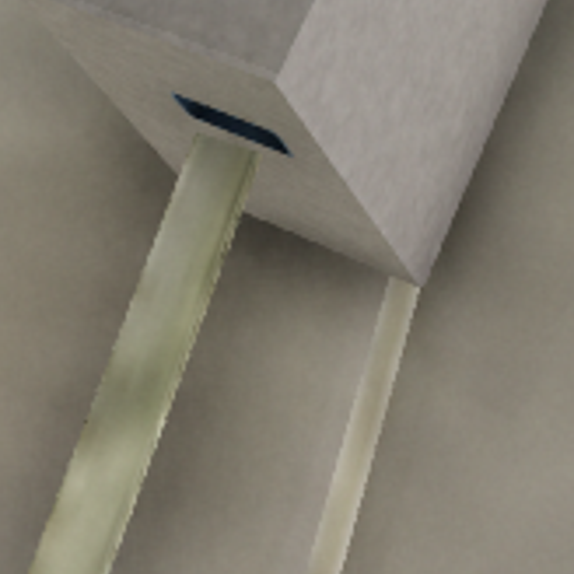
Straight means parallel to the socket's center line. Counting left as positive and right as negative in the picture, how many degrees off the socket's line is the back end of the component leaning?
-5°
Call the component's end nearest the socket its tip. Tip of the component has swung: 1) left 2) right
1
